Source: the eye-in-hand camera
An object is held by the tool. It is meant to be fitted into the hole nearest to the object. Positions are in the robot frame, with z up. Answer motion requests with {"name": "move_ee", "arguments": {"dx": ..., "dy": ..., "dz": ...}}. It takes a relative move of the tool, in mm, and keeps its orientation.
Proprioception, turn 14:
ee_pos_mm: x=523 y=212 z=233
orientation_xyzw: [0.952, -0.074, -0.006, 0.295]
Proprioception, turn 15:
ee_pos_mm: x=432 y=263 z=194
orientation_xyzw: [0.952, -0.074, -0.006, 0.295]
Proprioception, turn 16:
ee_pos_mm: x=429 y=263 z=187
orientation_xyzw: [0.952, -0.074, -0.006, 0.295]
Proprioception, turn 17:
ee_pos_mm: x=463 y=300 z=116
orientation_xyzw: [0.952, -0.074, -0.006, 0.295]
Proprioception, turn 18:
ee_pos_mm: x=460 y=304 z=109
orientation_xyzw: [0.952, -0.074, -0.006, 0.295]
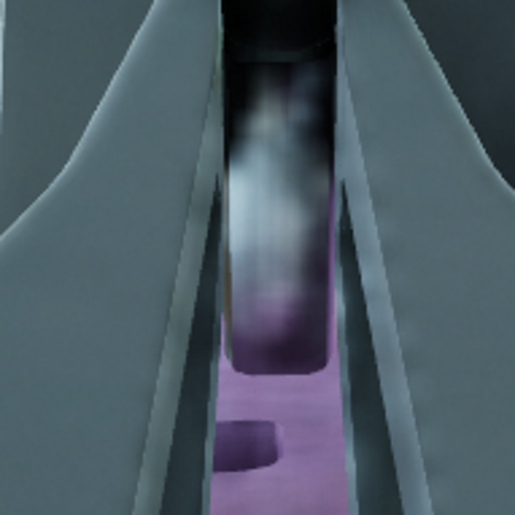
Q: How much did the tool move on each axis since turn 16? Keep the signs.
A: x=31 y=41 z=-78
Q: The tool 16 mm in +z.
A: {"name": "move_ee", "arguments": {"dx": 0, "dy": 0, "dz": 16}}
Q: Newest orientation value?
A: [0.952, -0.074, -0.006, 0.295]
